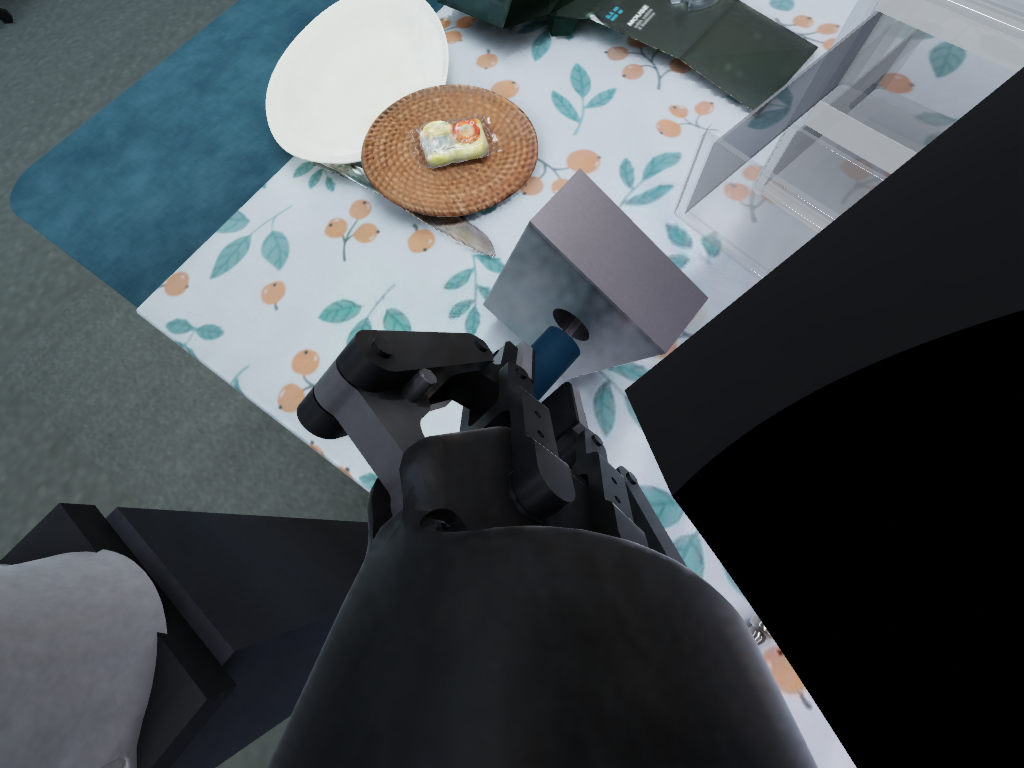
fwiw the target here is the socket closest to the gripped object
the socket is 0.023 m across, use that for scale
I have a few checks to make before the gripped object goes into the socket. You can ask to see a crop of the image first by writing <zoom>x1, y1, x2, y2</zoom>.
<zoom>490, 300, 600, 410</zoom>
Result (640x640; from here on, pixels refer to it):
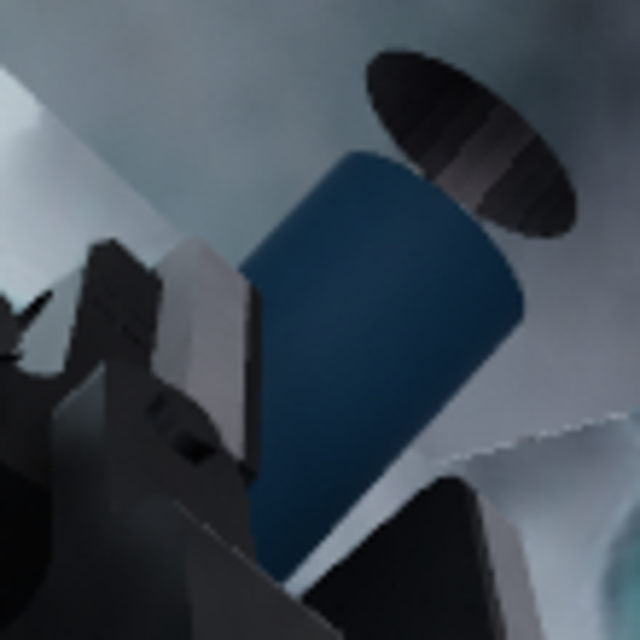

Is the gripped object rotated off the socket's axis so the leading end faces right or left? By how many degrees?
2 deg right

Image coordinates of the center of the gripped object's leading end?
[430, 239]

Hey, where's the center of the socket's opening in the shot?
[469, 146]

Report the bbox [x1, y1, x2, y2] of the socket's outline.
[365, 49, 577, 237]

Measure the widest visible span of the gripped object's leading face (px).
245

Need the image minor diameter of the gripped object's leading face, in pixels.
88

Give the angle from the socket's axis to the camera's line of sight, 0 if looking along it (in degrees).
66

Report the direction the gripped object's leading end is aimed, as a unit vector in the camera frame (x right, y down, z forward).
[0.67, -0.72, 0.20]

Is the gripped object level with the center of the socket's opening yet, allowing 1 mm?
no

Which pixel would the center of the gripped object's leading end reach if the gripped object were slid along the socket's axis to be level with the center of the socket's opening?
[492, 166]

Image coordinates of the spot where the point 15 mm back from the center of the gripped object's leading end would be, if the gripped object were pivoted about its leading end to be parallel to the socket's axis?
[324, 365]

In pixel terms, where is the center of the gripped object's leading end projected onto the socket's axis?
[407, 219]
